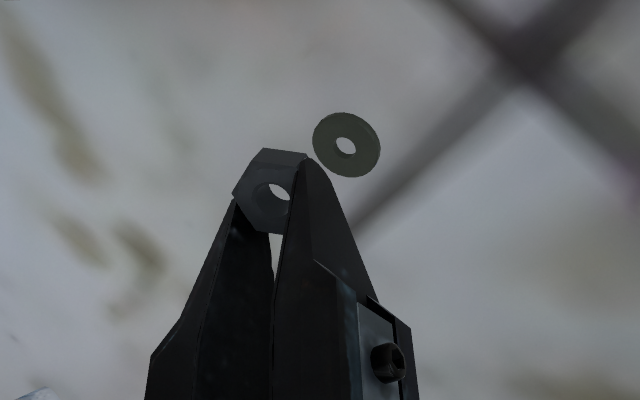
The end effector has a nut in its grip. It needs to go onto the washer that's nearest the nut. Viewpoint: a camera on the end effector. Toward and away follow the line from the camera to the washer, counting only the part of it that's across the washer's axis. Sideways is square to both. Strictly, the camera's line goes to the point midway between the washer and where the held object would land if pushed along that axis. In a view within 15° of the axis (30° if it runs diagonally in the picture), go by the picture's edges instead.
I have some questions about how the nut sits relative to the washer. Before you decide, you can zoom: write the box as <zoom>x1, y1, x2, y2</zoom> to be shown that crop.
<zoom>150, 40, 400, 290</zoom>
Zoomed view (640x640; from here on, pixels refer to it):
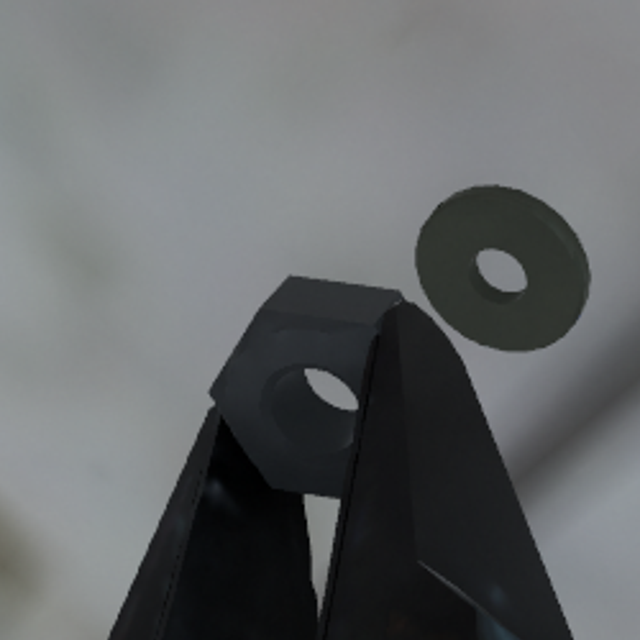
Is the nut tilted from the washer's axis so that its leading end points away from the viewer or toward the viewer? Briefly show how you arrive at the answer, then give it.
If it were straight, the nut would be seen about 42° from end-on
It's seen about 33° from end-on
Its rear end leans 42 - 33 = 9° toward the viewer, so its leading end points away from the viewer
So: away
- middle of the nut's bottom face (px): [348, 367]
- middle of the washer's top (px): [497, 277]
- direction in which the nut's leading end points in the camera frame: [0.28, -0.46, 0.85]
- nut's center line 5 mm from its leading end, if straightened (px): [320, 402]
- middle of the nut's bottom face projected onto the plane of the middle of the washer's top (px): [454, 234]
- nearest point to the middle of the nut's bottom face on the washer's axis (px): [397, 414]
